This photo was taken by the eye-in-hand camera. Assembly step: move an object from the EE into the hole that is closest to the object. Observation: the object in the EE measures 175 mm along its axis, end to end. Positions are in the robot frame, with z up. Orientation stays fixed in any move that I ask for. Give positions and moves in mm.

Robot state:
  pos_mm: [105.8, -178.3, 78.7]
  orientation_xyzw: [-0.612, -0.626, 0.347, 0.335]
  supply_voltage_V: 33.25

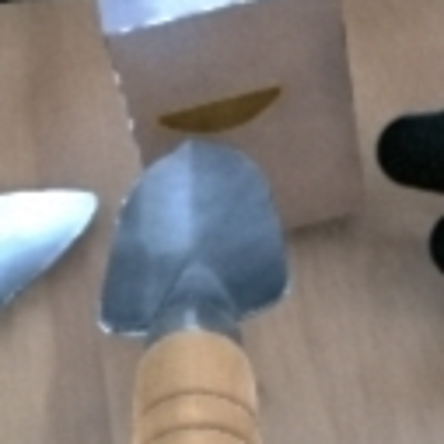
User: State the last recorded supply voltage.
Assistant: 33.25 V
